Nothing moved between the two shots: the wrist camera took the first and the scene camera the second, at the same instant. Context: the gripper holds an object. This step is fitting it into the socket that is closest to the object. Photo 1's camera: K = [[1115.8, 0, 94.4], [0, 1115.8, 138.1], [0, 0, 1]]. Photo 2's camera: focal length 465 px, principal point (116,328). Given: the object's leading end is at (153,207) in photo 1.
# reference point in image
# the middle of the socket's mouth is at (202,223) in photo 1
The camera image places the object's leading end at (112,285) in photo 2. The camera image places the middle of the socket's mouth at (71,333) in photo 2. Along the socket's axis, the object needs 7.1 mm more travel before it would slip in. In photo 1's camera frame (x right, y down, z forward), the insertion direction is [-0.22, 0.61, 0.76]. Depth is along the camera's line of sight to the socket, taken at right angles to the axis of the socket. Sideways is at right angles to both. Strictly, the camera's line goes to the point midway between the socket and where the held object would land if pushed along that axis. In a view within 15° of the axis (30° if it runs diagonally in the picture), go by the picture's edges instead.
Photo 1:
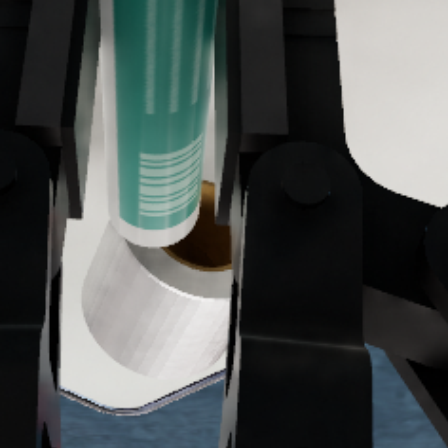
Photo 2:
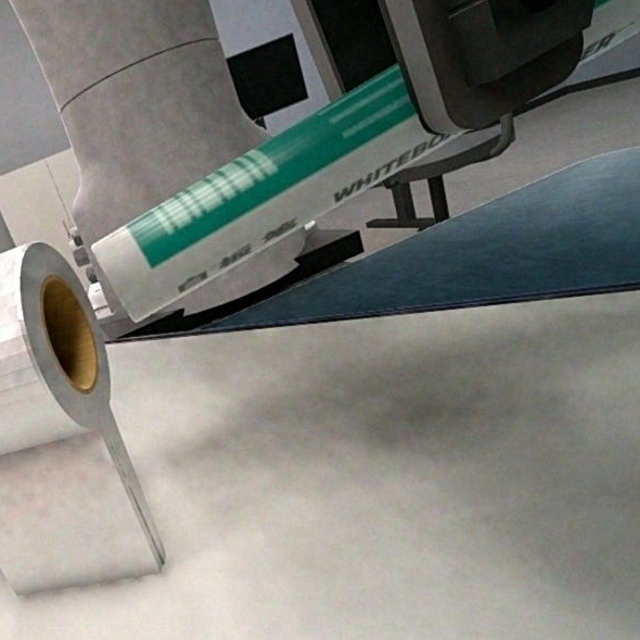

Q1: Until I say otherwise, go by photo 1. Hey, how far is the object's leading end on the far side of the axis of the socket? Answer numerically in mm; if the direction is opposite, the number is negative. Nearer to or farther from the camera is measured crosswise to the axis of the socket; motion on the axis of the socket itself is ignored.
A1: -7.3

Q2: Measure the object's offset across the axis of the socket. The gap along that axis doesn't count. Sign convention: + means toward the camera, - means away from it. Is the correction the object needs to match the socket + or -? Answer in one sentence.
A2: The correction is -.

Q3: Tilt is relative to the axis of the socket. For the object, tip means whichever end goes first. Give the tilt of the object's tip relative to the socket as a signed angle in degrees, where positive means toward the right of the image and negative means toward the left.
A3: +10°

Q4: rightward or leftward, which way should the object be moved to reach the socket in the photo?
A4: rightward

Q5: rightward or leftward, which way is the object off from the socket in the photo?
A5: leftward

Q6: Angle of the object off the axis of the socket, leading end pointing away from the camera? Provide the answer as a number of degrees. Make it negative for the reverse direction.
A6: 13

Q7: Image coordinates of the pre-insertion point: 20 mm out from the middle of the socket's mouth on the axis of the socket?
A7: (234,162)

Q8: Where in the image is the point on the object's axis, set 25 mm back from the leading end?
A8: (155,138)

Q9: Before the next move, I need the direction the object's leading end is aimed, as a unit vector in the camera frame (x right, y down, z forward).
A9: [0.03, 0.51, 0.86]

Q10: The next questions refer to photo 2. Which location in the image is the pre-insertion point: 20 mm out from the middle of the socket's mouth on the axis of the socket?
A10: (181,298)

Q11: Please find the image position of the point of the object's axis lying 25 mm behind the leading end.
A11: (227,217)

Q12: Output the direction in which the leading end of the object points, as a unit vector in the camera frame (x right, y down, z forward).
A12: [-0.86, 0.50, 0.08]

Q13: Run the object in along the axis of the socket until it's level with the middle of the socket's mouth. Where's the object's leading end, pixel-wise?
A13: (79,296)

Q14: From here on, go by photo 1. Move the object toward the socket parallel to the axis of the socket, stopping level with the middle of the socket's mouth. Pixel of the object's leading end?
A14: (143,228)

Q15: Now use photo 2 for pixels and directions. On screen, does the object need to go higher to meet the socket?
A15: No

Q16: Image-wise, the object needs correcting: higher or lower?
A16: Lower
